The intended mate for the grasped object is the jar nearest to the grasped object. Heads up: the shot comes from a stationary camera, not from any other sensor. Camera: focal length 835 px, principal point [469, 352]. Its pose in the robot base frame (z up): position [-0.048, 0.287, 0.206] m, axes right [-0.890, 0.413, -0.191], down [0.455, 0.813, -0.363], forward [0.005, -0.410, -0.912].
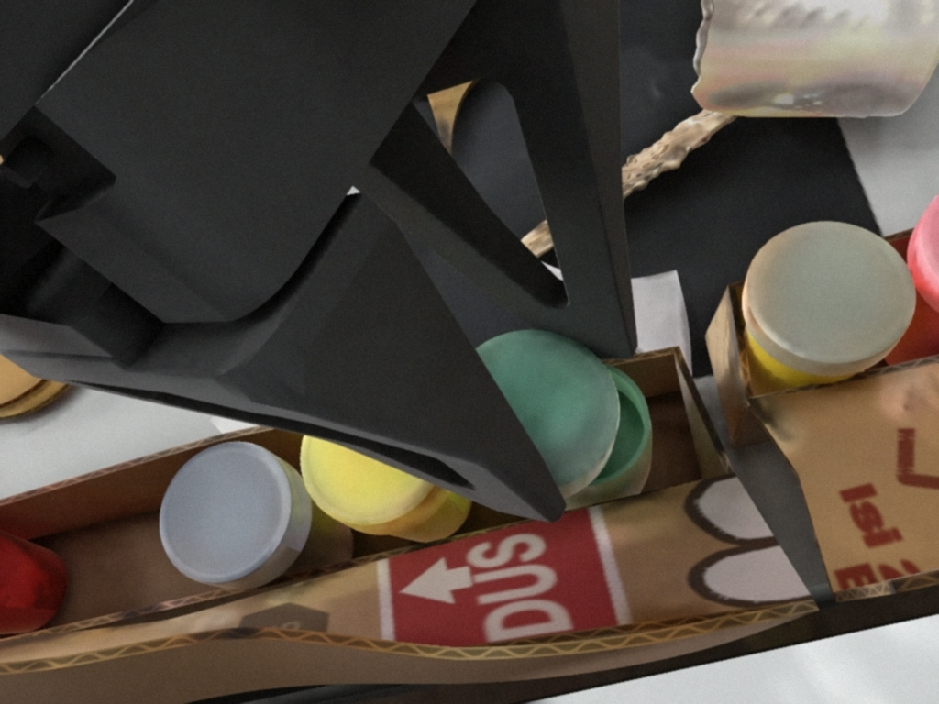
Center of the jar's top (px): [582, 421]
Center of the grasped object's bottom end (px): [531, 424]
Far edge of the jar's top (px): [562, 363]
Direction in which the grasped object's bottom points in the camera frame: [0.06, 0.45, 0.89]
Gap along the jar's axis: 8.5 mm
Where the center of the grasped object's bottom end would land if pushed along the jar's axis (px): [536, 436]
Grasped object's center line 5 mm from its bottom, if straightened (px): [527, 416]
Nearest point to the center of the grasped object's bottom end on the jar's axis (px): [579, 408]
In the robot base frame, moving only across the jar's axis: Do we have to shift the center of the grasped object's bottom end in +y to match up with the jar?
Yes
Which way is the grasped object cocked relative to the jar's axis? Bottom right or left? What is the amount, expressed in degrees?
Left, 8.8 degrees
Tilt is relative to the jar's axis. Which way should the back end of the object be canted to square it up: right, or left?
It should be canted left.
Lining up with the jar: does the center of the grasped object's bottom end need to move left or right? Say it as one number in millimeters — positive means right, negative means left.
9.3
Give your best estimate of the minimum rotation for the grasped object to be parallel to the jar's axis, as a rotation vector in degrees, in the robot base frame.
[-2, 9, 0]
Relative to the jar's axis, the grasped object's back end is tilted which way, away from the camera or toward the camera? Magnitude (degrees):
Away, 3.1 degrees
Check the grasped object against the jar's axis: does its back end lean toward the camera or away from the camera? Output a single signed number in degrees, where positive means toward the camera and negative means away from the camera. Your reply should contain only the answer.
-3.1
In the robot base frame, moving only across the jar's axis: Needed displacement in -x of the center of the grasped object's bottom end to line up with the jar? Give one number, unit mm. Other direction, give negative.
9.2
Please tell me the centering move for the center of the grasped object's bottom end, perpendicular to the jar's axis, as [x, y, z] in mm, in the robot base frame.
[-9.2, 1.5, 0.0]
